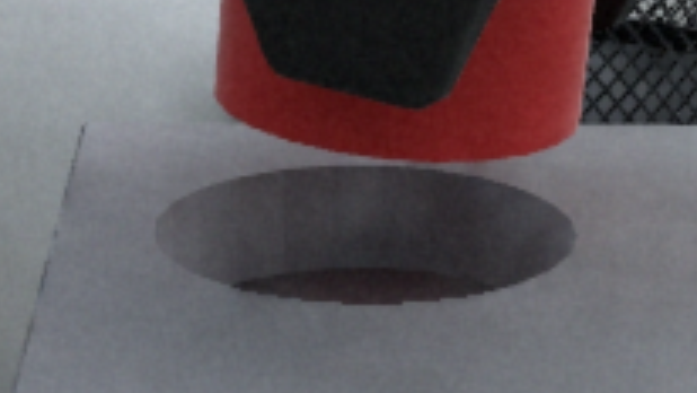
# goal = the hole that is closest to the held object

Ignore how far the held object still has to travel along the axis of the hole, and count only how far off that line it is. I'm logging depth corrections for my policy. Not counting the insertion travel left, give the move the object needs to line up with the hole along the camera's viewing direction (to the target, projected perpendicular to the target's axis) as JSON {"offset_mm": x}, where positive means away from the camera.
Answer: {"offset_mm": -8.6}

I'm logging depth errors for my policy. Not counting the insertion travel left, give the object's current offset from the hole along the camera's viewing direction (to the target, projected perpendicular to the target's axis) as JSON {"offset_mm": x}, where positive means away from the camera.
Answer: {"offset_mm": 8.6}

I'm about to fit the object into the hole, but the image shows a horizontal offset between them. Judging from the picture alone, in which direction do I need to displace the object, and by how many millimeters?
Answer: Left, 2.3 mm.

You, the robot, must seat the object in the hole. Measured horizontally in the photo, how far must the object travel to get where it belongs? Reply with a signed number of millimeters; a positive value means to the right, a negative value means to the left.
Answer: -2.3 mm

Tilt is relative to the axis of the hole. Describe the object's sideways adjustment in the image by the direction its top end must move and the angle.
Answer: Left, 4°
